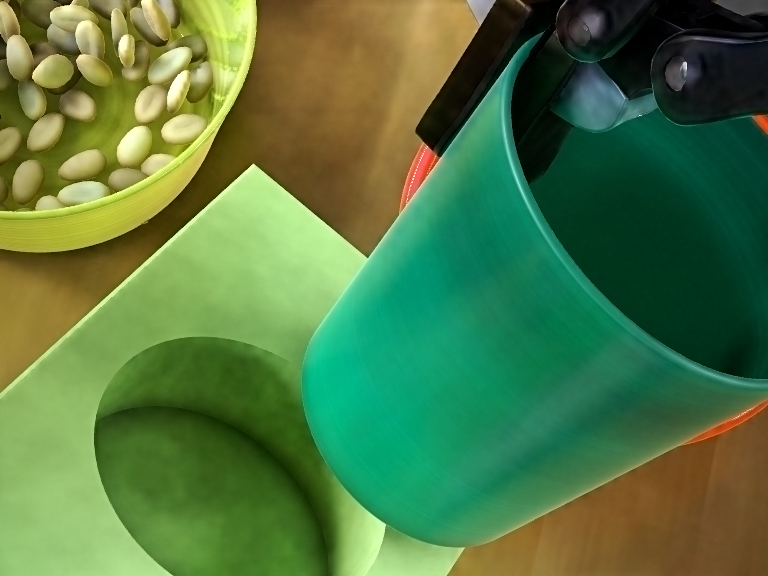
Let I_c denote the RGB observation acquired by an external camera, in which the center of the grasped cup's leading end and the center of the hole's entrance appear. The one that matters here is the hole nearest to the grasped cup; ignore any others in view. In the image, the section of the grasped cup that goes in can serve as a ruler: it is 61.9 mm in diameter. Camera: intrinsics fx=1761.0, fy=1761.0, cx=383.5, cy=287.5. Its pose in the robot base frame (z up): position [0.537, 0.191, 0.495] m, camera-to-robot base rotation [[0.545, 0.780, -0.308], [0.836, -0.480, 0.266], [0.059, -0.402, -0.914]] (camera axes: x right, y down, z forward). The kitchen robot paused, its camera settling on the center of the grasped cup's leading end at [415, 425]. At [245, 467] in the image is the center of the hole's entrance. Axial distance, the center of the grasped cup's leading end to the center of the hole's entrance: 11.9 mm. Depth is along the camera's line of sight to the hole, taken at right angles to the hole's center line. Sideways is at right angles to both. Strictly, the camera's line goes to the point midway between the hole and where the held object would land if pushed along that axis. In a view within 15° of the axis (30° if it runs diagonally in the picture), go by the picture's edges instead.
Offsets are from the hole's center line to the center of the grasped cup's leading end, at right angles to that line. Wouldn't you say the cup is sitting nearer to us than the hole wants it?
No

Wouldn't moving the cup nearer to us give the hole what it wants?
Yes

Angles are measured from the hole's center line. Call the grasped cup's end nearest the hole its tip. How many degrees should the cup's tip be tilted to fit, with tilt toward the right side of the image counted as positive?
5°

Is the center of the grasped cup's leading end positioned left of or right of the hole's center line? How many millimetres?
right, 20.3 mm

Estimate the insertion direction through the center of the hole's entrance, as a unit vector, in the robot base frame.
[0.00, -0.50, -0.87]

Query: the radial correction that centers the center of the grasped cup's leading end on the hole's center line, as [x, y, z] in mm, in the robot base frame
[-8.7, -28.9, 16.8]

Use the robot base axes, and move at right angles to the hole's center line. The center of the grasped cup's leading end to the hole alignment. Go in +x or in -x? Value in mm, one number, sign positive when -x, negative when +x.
8.7
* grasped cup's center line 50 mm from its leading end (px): [565, 296]
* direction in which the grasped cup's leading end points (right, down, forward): [-0.54, 0.53, 0.66]
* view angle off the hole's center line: 42°
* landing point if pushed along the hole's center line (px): [387, 456]
